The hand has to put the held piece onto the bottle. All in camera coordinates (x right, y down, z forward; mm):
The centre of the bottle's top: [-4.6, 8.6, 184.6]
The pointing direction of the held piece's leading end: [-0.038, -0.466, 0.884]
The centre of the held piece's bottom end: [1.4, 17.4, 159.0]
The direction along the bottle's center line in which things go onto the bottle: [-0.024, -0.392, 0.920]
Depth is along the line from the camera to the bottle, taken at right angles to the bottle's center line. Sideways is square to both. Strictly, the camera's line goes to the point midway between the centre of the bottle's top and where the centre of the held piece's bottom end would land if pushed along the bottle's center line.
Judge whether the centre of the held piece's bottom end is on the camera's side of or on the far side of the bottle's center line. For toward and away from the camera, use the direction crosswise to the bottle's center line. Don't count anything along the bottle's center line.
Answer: Camera's side
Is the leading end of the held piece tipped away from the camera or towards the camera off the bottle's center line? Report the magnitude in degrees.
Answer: 5 degrees towards
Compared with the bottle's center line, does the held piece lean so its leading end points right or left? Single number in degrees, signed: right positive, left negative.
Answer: -1
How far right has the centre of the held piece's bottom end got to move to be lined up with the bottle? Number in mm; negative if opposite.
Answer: -5.4
